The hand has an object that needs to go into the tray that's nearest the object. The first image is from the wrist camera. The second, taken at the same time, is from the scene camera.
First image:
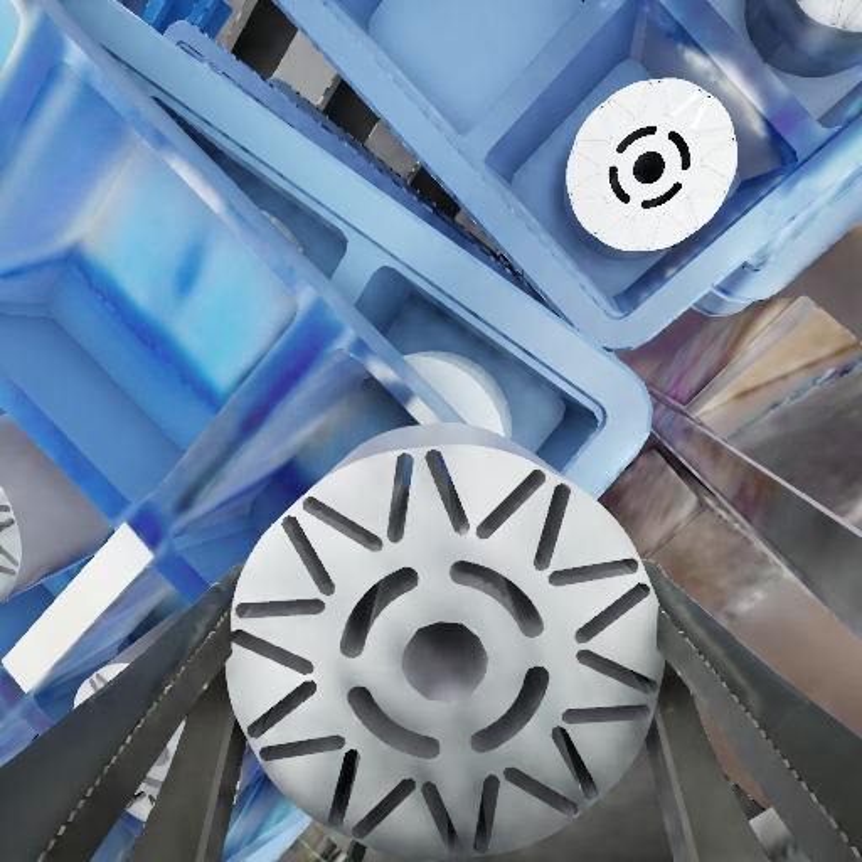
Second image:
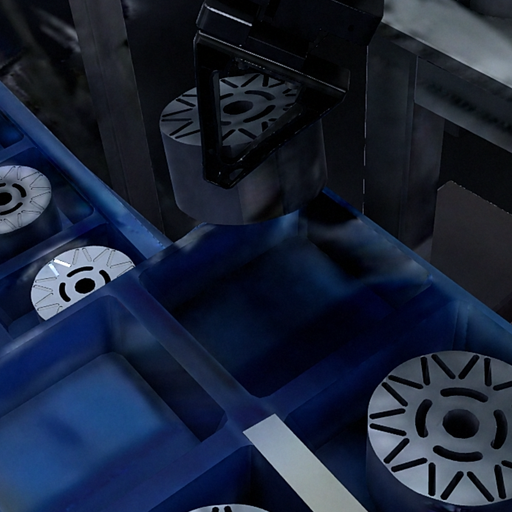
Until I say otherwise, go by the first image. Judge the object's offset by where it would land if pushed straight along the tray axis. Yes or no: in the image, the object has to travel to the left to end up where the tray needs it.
Yes

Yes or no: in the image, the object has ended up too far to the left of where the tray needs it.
No

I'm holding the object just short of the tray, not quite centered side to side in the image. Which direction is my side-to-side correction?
Leftward.

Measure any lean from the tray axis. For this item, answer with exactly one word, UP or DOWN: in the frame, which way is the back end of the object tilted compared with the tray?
UP

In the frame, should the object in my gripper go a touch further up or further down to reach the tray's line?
down

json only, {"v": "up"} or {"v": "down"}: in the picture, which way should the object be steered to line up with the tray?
{"v": "down"}

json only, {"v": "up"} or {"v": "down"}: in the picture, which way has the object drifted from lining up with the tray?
{"v": "up"}

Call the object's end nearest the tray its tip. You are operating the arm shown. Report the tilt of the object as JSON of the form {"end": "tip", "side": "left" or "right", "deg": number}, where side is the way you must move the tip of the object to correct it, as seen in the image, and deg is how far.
{"end": "tip", "side": "right", "deg": 13}
